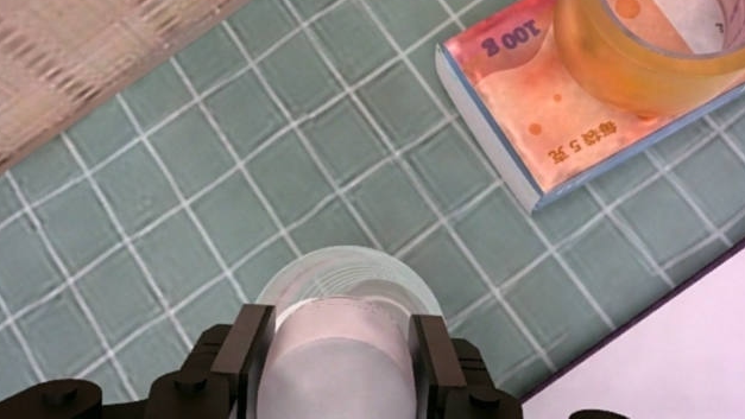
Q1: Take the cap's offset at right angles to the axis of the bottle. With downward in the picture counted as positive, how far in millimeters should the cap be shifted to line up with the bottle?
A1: -1 mm
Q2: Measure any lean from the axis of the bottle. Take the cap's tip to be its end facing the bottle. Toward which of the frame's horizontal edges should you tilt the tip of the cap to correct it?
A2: Toward the bottom edge
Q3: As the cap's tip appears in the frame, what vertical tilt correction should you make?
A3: Tip tilted down
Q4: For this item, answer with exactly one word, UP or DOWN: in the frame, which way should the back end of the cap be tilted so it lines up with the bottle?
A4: UP
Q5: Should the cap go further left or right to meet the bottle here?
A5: left
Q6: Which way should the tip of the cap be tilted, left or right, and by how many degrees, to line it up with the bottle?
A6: Right, 4 degrees
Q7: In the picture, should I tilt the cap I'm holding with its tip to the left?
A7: No
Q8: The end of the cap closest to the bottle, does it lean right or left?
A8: It leans left.
